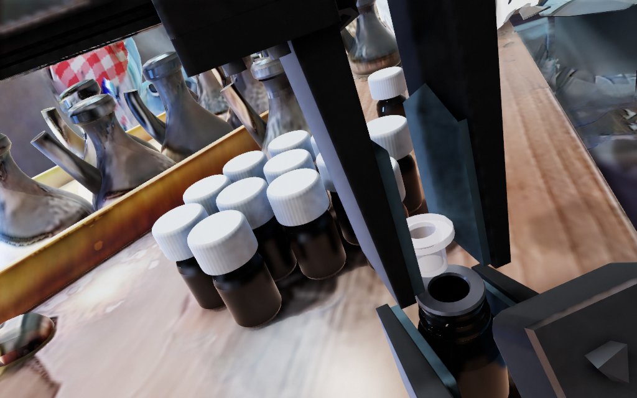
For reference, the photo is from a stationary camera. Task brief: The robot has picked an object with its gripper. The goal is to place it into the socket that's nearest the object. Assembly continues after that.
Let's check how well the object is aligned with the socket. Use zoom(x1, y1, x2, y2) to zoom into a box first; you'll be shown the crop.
zoom(340, 190, 480, 330)
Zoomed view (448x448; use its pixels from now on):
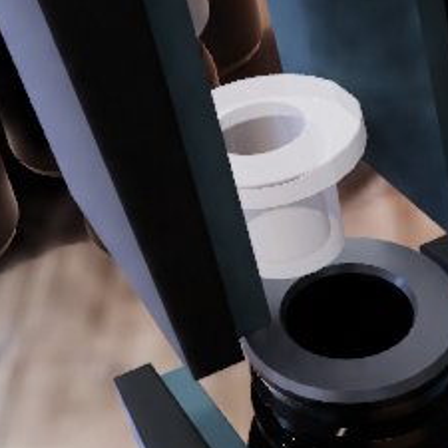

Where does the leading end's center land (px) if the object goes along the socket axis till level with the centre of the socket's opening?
(297, 287)

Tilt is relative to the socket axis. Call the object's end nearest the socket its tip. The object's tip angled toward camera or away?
toward

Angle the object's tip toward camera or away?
away

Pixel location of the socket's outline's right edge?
(413, 300)

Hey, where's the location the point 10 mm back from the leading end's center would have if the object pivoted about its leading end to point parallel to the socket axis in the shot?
(267, 154)

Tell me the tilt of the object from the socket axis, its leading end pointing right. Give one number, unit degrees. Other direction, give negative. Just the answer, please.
1

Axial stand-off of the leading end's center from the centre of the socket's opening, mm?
5 mm

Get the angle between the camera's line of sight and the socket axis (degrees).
45°

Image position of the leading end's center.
(287, 243)

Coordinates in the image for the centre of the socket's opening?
(347, 309)

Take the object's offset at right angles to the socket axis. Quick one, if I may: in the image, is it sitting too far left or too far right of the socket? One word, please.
left

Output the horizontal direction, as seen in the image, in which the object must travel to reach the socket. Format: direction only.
right

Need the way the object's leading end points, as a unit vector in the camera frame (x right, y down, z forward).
[0.31, 0.86, 0.40]

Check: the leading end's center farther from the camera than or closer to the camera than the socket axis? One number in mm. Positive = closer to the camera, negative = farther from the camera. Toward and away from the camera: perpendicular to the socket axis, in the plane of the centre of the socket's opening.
-4

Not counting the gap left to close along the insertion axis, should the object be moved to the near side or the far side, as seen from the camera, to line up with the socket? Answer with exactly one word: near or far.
near

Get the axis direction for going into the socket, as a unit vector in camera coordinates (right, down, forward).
[0.30, 0.83, 0.47]
